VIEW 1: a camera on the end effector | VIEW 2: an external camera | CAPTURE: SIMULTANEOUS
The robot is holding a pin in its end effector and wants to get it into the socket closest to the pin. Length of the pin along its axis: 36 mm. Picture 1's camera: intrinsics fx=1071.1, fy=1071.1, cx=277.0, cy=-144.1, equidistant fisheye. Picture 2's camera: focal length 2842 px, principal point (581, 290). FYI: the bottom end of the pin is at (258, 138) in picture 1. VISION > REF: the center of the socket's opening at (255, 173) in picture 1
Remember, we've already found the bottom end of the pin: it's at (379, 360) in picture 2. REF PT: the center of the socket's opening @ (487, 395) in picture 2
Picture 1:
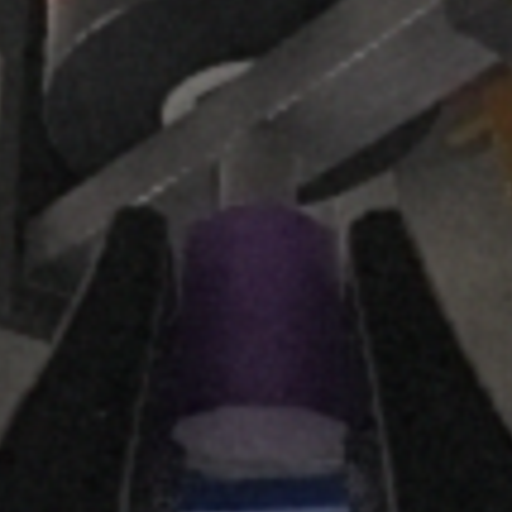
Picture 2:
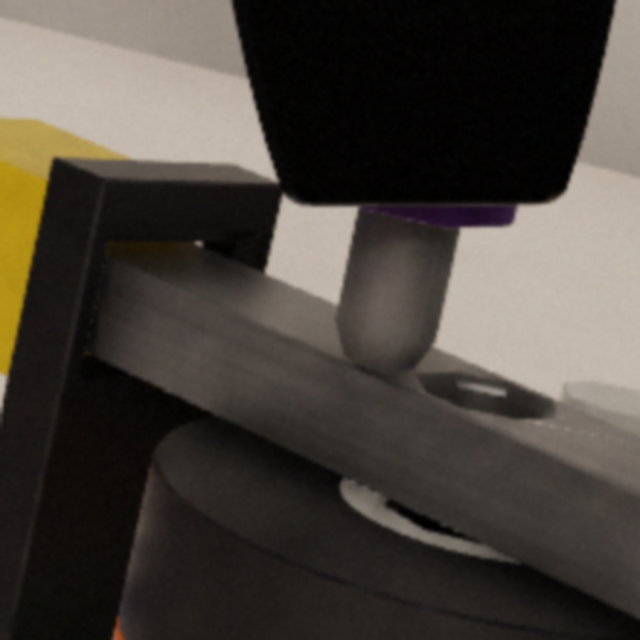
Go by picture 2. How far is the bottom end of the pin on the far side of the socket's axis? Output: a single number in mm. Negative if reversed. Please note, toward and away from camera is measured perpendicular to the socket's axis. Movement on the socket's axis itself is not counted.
-0.4

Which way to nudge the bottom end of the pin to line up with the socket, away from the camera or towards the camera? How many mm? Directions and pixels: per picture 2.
0.4 mm away

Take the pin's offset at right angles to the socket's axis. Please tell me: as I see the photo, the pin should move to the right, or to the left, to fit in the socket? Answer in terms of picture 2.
To the right

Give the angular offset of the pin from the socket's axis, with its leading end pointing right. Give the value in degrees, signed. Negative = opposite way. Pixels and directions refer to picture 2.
0.9
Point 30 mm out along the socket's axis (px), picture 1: (281, 403)
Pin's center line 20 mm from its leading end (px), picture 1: (259, 292)
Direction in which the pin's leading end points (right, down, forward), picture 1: [-0.01, -0.63, 0.77]
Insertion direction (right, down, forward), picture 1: [-0.10, -0.65, 0.75]
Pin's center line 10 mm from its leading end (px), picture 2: (404, 242)
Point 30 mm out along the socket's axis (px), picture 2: (574, 30)
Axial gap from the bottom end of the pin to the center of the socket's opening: 0.9 mm
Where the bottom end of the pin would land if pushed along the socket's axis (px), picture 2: (377, 371)
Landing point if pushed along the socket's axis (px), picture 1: (257, 132)
